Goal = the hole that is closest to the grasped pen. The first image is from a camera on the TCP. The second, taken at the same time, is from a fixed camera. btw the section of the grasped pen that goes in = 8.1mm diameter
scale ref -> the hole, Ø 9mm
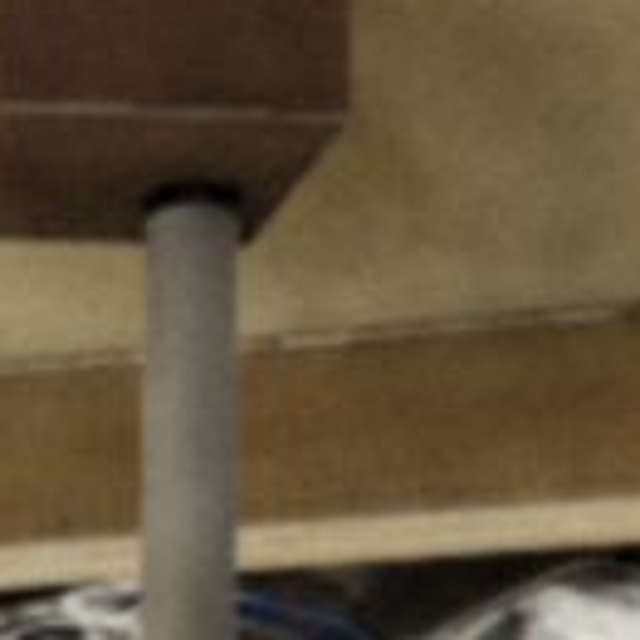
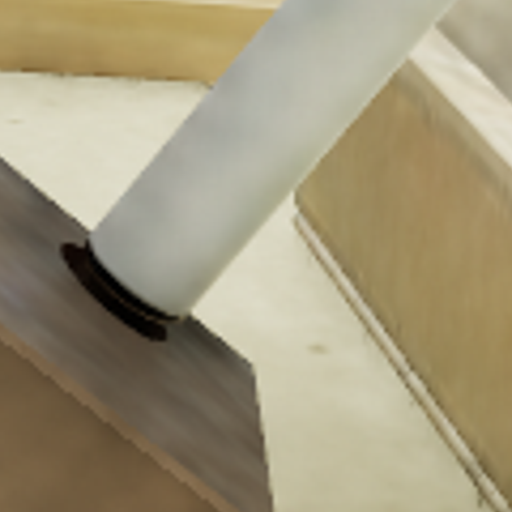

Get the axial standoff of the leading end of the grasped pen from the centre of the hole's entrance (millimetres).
0.8 mm

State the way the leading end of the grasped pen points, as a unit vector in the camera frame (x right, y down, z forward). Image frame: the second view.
[-0.65, 0.73, 0.18]

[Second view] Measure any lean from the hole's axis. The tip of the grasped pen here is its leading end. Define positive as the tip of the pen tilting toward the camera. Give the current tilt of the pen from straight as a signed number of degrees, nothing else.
-3

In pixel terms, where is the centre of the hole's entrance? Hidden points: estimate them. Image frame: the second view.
(114,292)

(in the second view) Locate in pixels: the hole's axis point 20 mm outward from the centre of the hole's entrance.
(327,69)

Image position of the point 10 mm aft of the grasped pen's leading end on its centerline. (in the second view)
(225,171)

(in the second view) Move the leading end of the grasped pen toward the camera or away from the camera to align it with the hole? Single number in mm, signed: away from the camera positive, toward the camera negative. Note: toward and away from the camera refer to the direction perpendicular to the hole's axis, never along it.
-0.2

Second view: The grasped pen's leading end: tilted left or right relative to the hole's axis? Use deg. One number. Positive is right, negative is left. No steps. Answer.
3

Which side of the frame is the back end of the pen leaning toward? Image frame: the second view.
Left

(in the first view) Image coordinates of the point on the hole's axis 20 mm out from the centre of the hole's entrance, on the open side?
(193,418)

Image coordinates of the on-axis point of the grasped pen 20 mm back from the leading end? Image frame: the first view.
(189,424)

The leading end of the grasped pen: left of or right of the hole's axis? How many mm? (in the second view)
right, 0.4 mm

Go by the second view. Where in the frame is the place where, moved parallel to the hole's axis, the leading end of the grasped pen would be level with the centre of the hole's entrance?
(120,296)

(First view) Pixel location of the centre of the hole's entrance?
(192,199)

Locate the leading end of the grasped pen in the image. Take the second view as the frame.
(128,287)

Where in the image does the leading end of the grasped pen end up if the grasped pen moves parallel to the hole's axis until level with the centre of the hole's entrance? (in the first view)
(191,200)

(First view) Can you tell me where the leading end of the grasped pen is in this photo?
(191,209)
